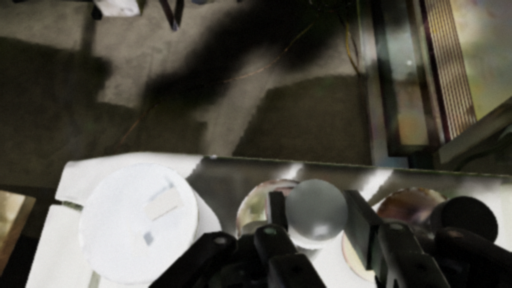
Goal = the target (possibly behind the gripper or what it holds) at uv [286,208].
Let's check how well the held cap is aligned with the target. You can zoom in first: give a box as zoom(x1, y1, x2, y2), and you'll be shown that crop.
zoom(240, 138, 390, 288)
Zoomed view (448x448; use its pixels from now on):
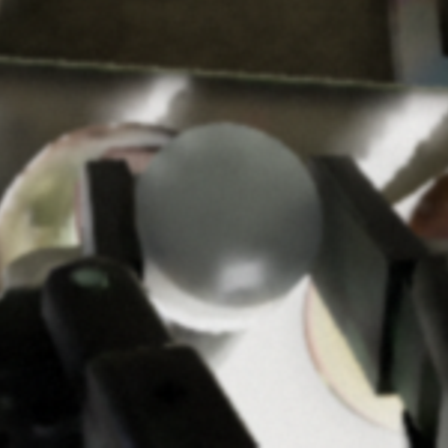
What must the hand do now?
Tilt the held cap's top 3° left and 4° down in the image, pivoting on its lower end. Shift the held cap 11.9 mm left and 6.9 mm up in the image. Then slide it straight on.
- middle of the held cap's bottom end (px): [211, 240]
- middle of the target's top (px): [139, 209]
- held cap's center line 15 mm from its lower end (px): [226, 219]
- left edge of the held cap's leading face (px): [122, 240]
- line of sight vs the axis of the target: 11°
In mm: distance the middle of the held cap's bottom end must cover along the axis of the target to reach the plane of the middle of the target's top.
Unclear when looking along the axis: roughly 0 to 17 mm. A side view would settle it.
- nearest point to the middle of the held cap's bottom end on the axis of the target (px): [141, 201]
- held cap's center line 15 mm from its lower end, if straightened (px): [222, 226]
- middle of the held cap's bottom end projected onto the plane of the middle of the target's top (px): [206, 246]
